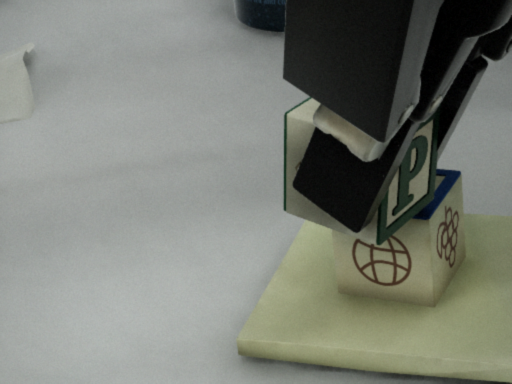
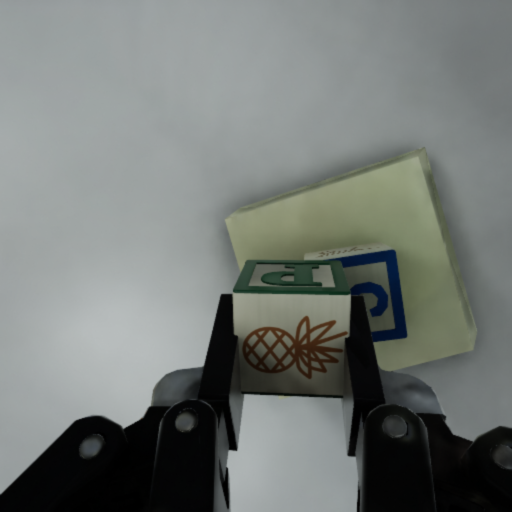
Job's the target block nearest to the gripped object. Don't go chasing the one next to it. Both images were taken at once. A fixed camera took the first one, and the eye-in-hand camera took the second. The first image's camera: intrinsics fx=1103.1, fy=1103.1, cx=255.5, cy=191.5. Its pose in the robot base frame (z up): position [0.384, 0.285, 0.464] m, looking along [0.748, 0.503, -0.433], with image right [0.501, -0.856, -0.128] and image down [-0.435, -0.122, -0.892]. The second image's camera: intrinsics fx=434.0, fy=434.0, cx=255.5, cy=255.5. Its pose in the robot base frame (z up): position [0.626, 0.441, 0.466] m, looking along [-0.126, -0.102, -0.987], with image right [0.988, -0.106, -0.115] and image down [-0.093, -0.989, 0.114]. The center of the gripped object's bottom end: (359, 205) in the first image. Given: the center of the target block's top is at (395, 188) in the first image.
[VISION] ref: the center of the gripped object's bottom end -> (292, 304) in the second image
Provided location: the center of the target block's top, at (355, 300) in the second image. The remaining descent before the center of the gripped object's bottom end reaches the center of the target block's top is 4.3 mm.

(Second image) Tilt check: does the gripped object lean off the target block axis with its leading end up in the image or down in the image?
Up
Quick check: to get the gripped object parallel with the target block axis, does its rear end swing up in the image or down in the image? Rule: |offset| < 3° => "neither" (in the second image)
Up
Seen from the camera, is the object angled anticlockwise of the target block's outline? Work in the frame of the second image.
No
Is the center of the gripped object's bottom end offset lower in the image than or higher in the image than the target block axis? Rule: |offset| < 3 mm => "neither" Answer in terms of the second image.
neither
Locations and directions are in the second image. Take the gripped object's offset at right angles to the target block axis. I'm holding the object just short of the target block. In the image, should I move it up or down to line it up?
up
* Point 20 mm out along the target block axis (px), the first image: (390, 123)
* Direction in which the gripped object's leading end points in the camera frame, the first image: [0.01, 0.86, 0.50]
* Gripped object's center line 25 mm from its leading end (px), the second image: (291, 337)
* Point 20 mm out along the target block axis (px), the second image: (364, 315)
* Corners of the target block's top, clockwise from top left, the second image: (303, 262), (395, 248), (408, 338), (318, 350)
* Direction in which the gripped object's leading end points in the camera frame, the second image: [0.10, -0.25, 0.96]
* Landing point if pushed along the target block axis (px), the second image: (293, 301)
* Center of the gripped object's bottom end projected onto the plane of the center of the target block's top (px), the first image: (360, 220)
